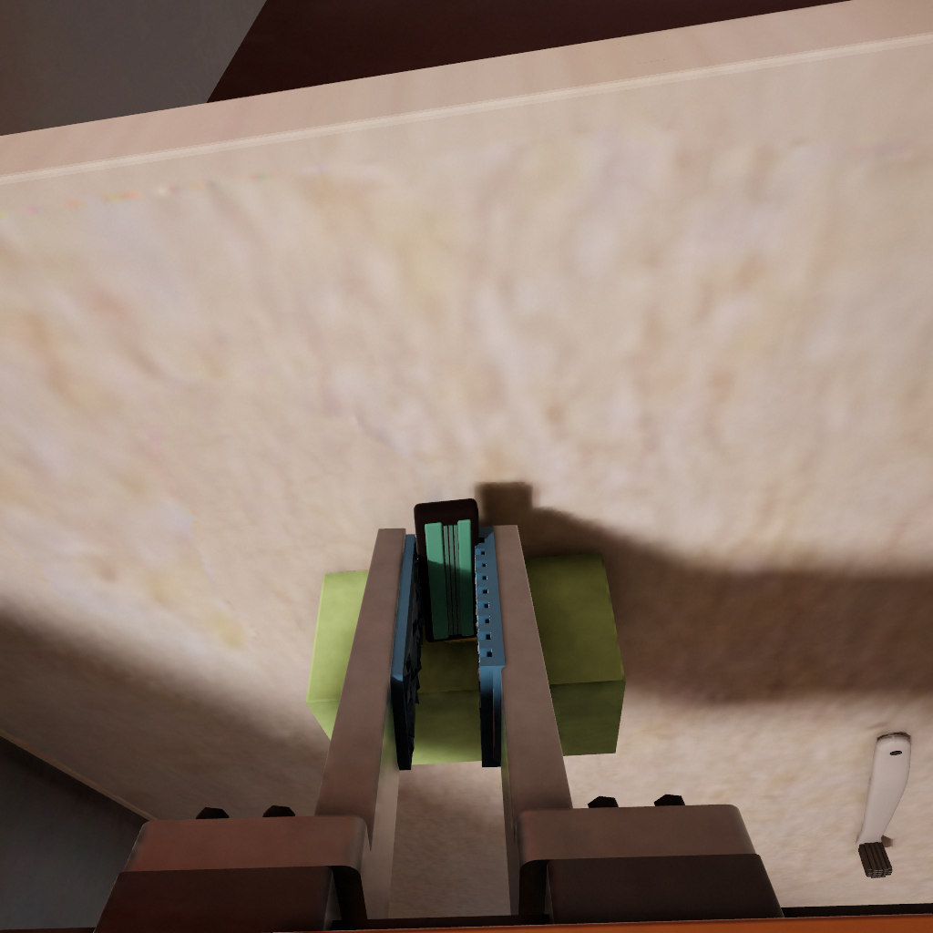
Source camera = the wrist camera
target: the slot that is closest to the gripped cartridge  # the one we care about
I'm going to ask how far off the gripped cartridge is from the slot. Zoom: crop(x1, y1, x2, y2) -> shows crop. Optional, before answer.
crop(360, 520, 580, 740)
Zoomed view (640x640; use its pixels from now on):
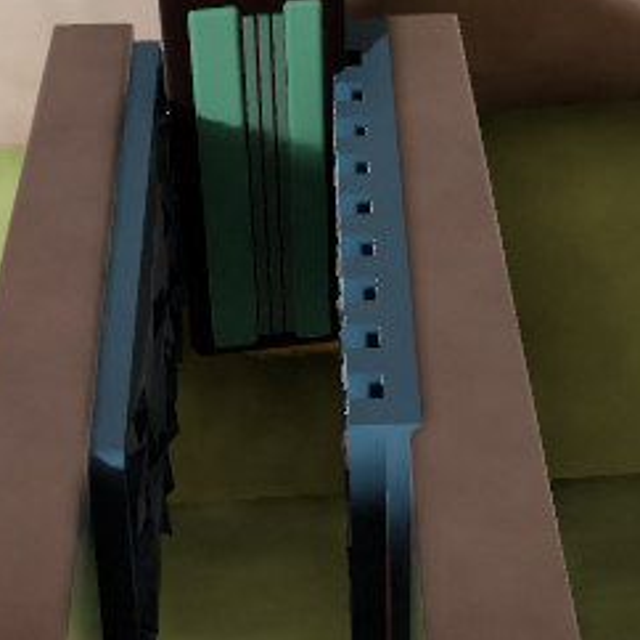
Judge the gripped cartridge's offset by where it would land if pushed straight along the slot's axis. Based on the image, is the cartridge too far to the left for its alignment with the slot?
Yes
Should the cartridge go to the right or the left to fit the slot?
It should go to the right.
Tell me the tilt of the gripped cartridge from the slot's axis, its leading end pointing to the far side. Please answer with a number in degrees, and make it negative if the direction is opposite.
-7
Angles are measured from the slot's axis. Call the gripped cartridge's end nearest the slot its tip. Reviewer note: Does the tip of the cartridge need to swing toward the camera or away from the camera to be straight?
The tip needs to swing 7° away from the camera.
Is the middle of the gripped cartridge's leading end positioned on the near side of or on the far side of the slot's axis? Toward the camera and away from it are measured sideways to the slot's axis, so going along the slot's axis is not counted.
Near side
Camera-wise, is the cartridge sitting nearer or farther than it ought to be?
nearer
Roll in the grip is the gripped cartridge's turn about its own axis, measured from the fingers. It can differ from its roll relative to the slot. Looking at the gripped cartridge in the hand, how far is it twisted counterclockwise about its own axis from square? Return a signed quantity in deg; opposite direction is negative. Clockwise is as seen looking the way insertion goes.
6
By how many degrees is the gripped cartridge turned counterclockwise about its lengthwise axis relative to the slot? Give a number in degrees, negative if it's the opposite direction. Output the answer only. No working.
7
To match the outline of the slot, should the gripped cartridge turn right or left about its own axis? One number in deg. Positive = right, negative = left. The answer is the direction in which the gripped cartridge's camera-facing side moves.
-7
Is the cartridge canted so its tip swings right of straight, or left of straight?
Left
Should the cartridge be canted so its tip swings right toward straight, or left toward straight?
Right
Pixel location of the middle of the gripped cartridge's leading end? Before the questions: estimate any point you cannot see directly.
(268, 331)
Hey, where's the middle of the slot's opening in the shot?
(319, 316)
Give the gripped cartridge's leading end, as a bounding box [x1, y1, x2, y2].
[186, 299, 351, 364]
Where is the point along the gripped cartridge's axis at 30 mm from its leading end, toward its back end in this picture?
(254, 64)
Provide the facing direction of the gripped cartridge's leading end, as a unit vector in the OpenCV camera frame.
[0.02, 0.77, 0.64]
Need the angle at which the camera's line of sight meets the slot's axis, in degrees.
29 degrees
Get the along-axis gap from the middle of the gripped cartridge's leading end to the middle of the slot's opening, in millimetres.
3.4 mm
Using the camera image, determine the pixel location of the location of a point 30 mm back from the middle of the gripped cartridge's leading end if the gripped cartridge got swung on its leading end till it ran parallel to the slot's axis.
(215, 116)
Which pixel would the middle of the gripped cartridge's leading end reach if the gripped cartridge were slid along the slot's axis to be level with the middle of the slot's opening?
(273, 352)
